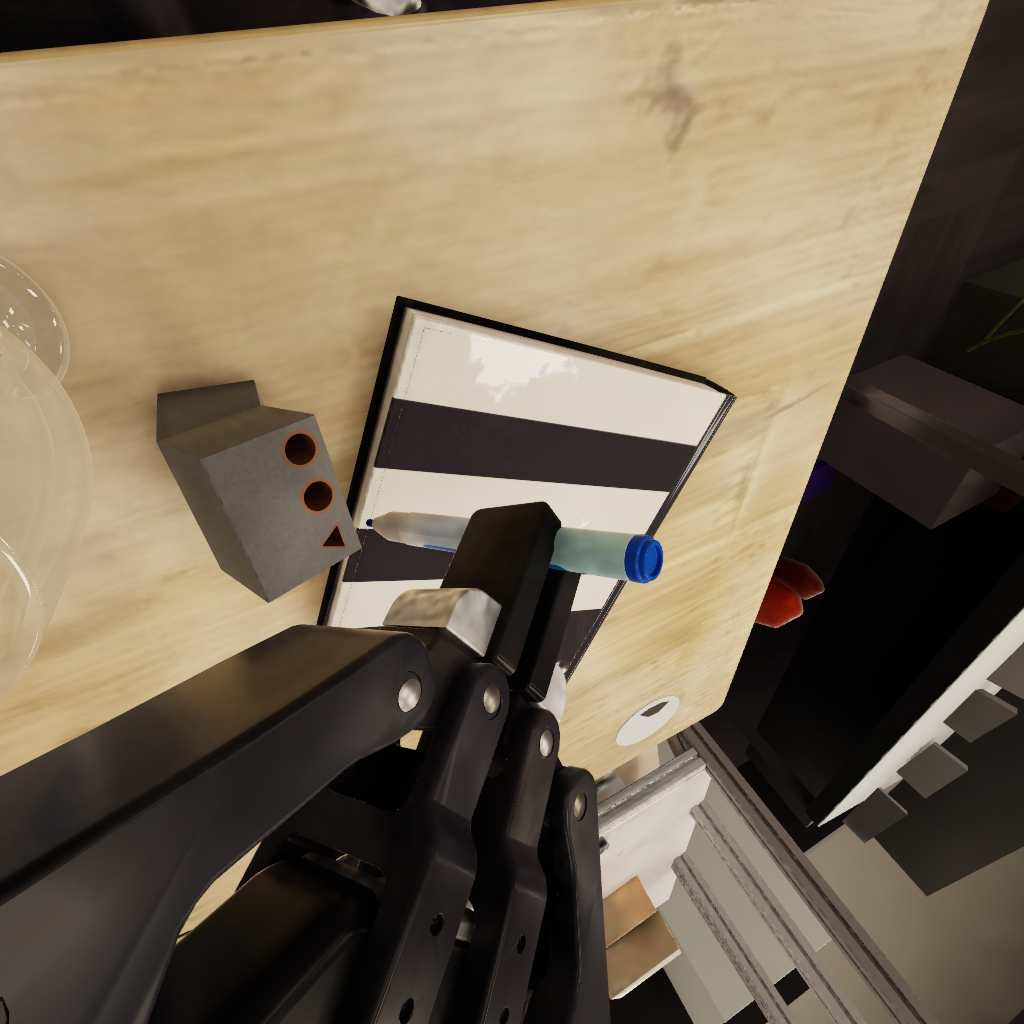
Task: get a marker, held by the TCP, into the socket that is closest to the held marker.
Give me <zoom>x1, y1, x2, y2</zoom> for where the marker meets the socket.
<zoom>280, 430, 470, 620</zoom>
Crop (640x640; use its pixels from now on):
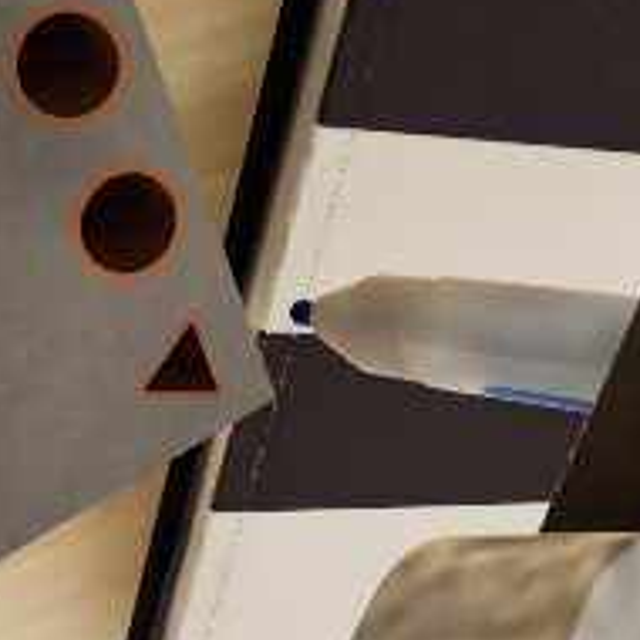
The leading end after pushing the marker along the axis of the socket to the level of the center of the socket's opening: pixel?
[127, 246]
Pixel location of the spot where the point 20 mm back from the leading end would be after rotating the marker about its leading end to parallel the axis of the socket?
[425, 361]
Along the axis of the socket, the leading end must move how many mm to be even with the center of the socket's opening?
32 mm
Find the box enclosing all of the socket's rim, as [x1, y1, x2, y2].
[80, 173, 176, 273]
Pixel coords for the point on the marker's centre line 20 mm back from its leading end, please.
[429, 329]
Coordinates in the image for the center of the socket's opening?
[129, 223]
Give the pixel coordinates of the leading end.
[296, 311]
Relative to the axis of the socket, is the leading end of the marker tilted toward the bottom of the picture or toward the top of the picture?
down
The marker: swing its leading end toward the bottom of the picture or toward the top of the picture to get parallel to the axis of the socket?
up
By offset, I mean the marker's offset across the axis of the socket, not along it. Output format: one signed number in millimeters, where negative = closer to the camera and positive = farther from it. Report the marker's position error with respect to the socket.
1
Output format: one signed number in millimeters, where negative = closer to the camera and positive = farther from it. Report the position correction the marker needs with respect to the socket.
-1
